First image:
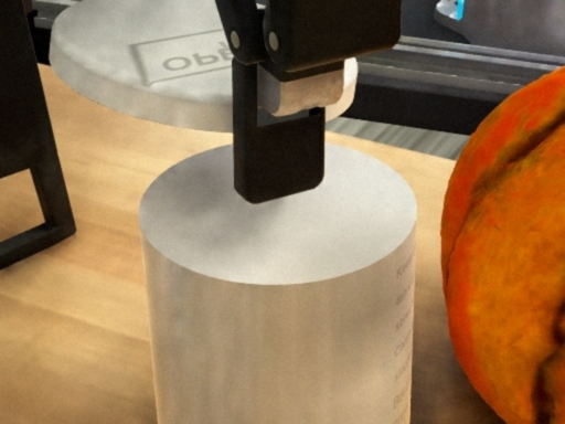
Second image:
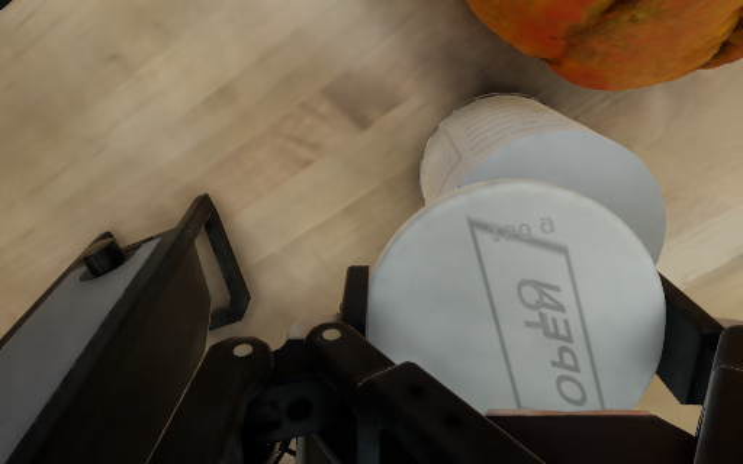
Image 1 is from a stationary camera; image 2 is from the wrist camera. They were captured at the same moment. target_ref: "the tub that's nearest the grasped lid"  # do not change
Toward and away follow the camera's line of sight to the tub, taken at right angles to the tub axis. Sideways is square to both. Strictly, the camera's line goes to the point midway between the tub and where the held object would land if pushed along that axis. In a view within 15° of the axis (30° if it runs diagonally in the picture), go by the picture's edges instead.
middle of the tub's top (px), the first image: (277, 205)
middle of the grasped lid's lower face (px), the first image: (203, 71)
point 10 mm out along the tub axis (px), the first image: (276, 172)
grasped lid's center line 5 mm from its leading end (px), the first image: (205, 53)
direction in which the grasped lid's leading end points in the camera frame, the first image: [-0.15, 0.89, 0.43]
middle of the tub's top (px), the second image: (550, 242)
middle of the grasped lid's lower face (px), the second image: (506, 320)
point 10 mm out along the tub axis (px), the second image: (560, 254)
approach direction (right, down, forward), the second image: [0.03, -0.37, 0.93]
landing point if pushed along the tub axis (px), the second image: (485, 268)
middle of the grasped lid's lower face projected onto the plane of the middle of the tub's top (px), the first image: (209, 180)

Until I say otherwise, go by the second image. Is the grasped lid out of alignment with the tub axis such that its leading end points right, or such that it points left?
left

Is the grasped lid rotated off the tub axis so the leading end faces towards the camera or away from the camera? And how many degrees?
away, 10°

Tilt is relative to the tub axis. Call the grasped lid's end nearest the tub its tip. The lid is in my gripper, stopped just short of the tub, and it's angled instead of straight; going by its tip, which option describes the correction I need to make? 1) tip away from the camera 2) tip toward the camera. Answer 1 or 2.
2

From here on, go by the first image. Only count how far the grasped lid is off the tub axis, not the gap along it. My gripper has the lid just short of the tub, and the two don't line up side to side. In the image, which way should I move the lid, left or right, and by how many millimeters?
Right, 18.0 mm

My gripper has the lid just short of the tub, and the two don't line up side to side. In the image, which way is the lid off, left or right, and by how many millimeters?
Left, 18.0 mm
